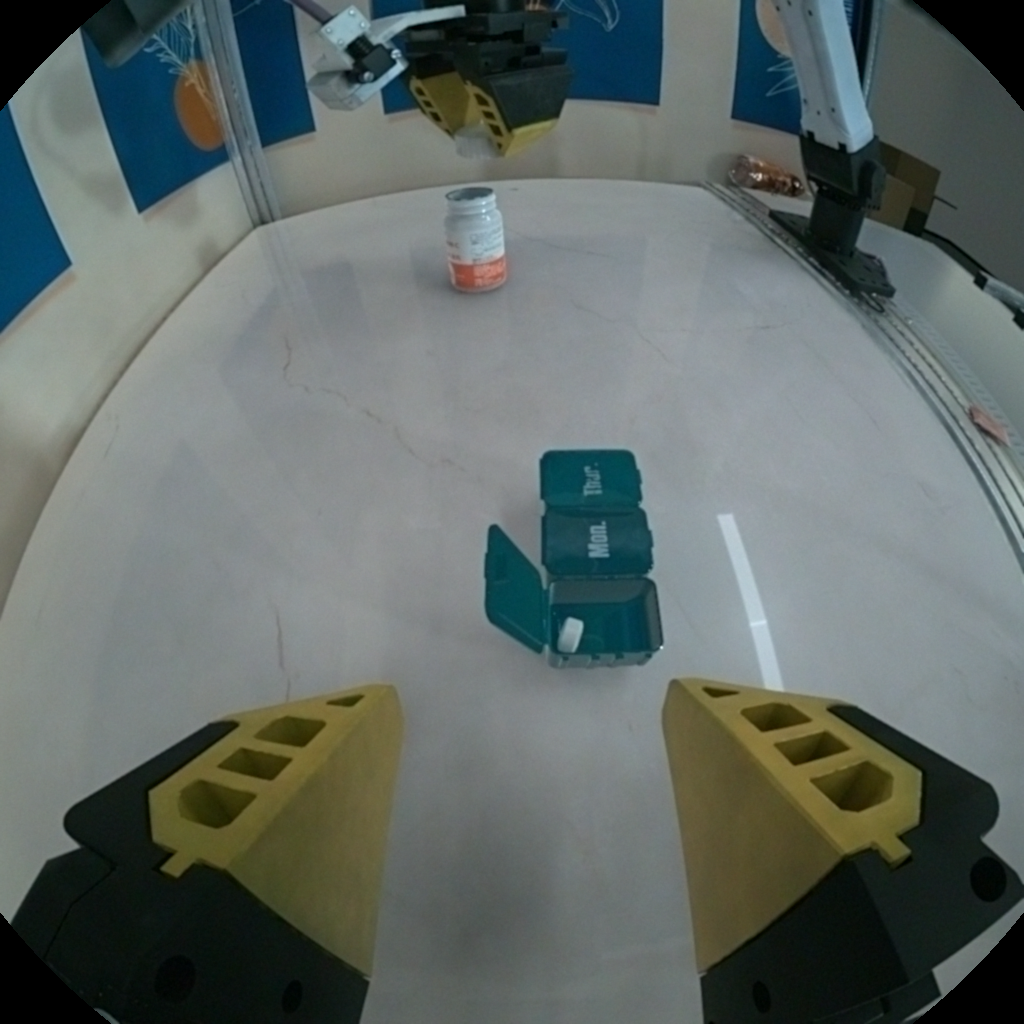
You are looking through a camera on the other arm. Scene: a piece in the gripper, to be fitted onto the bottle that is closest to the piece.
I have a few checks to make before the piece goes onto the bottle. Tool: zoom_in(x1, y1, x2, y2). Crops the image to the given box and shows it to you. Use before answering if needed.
zoom_in(410, 20, 600, 210)
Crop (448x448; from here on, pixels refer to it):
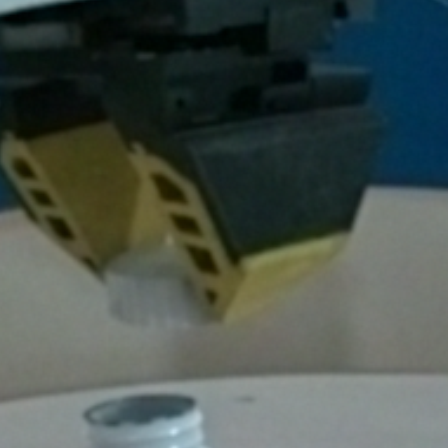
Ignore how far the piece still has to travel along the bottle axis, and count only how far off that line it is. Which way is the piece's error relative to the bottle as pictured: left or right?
Right
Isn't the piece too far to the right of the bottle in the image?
Yes
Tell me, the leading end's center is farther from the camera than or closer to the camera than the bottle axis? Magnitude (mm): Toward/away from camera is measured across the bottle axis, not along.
Can't tell exactly from this view: somewhere between 24.0 mm closer and 11.0 mm closer. A closer look or another angle would help.
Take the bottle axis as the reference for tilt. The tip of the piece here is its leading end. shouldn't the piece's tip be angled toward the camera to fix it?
yes
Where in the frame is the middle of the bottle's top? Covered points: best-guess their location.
[140, 407]
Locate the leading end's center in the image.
[184, 305]
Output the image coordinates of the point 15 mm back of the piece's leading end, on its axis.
[181, 259]
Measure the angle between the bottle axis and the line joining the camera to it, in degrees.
76°
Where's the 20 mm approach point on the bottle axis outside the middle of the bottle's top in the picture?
[133, 348]
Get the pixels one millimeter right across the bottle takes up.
3.3
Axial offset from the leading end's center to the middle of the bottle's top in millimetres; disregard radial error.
35.1 mm
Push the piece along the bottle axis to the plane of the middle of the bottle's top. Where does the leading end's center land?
[193, 414]
